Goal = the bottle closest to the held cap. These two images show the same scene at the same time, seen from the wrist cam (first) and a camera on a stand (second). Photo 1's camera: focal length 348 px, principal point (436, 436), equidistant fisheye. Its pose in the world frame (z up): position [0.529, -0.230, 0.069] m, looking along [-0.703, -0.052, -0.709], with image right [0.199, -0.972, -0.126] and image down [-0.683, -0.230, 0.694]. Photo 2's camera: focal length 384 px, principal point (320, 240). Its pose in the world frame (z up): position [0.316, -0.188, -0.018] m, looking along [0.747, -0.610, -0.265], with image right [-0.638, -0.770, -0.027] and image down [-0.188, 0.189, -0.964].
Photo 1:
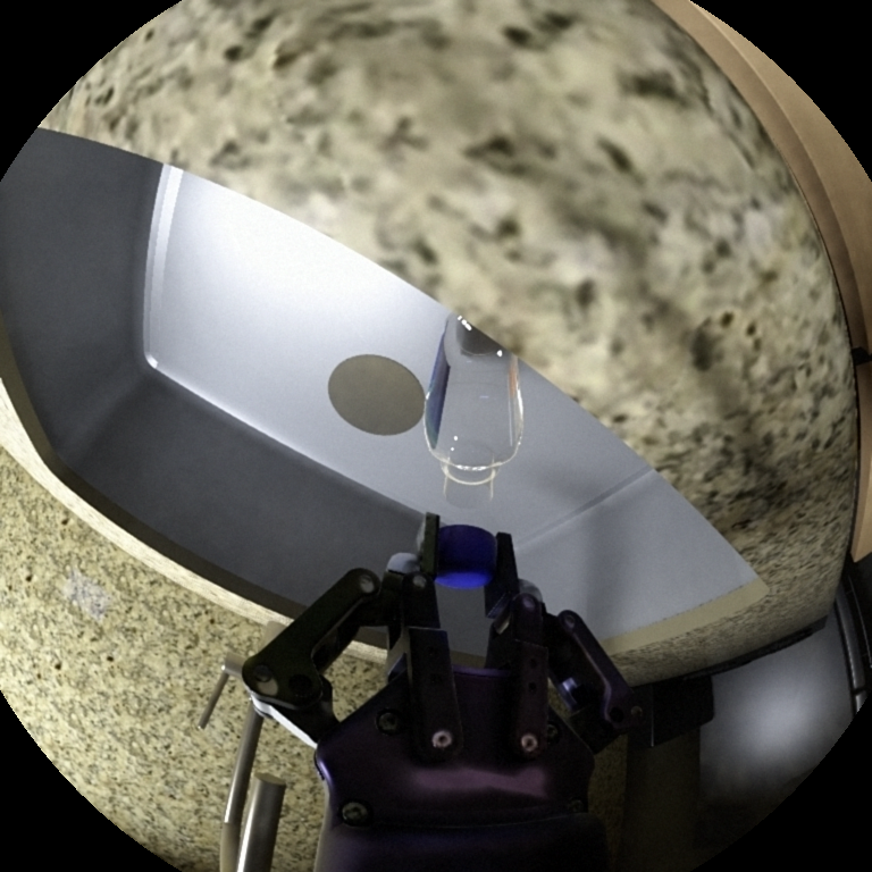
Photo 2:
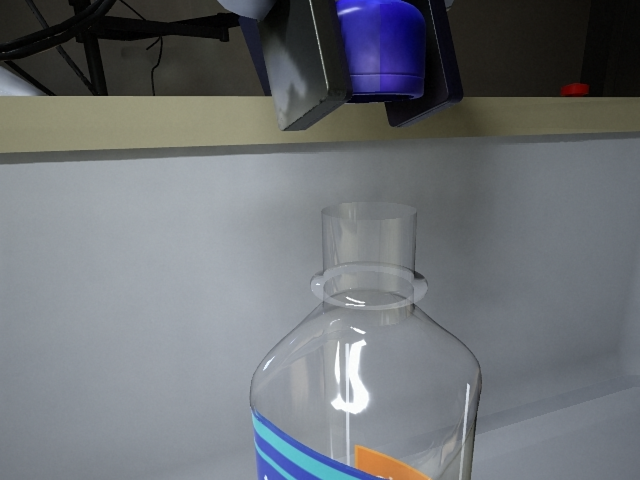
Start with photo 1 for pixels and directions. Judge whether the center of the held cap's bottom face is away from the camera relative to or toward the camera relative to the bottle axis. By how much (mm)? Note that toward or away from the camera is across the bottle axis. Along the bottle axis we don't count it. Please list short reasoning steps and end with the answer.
Photo 1: leading end at (463, 540), bottle at (470, 468)
Photo 2: leading end at (360, 99), bottle at (368, 274)
Let g be the gap along the axis, d the offset away from photo 1's camera, and s the offset to the right in photo 1
s ≈ 0.0 mm
In photo 1 it looks 34.0 mm out along the axis: 0.76 g + 0.65 d = 34.0
In photo 2 it looks 44.3 mm out along the axis: 0.94 g - 0.18 d + 0.3 s = 44.3
Solving: g = 46.7 mm, d = -2.3 mm
Answer: toward, 2.3 mm
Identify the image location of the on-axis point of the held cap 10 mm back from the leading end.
(461, 560)
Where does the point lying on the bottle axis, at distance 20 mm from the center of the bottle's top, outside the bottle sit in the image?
(467, 497)
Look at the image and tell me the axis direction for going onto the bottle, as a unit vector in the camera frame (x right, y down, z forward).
[0.13, -0.69, 0.71]
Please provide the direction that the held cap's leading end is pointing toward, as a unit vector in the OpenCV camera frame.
[0.13, -0.69, 0.71]
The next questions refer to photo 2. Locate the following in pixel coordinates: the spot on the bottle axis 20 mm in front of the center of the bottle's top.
(368, 204)
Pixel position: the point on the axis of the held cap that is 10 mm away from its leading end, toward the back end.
(360, 56)
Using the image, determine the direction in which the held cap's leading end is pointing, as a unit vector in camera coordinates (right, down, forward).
[0.03, 0.96, 0.27]
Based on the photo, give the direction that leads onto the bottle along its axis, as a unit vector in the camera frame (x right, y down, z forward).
[0.03, 0.96, 0.27]
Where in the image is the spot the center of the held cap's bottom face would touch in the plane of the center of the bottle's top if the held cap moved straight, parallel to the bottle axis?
(360, 273)
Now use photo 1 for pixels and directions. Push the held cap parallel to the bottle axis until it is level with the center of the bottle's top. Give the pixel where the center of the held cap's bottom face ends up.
(470, 465)
